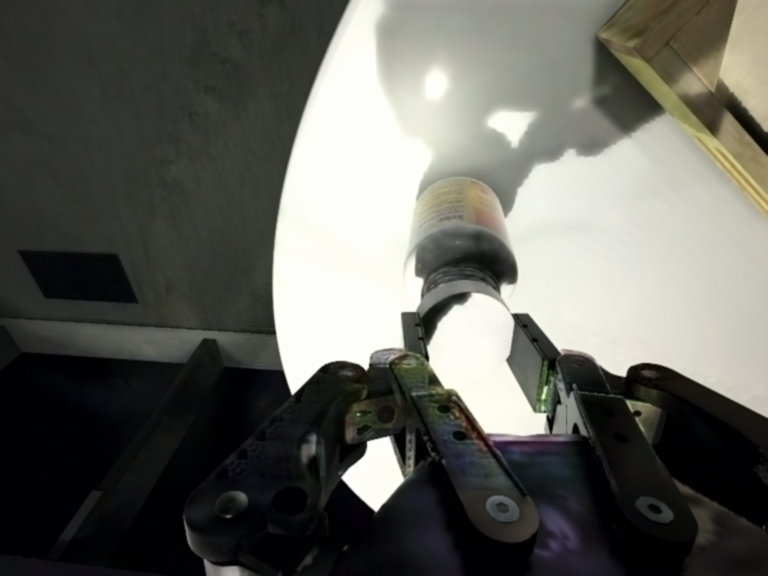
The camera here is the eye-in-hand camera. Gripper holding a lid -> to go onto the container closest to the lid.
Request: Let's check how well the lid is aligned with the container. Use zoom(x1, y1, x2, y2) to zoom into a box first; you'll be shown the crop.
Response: zoom(360, 240, 540, 420)
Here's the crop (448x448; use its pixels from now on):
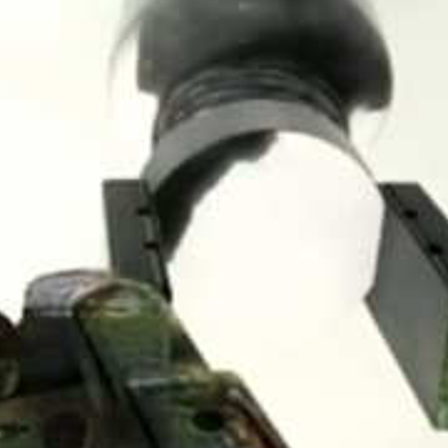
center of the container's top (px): x=250, y=179
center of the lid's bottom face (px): x=250, y=211
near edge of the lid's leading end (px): x=241, y=100
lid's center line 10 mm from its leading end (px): x=261, y=240
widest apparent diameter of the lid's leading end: 242 px
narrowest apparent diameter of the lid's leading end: 209 px
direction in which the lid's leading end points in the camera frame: [-0.01, -0.39, 0.92]
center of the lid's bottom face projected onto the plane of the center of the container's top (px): x=248, y=158
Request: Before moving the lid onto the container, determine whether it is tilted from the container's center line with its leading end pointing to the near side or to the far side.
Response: far side
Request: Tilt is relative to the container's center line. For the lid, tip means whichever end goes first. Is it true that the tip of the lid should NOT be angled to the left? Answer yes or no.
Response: yes
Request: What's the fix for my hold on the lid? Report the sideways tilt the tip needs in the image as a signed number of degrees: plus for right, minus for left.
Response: 9°
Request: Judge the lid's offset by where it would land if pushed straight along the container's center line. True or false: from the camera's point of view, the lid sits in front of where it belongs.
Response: True
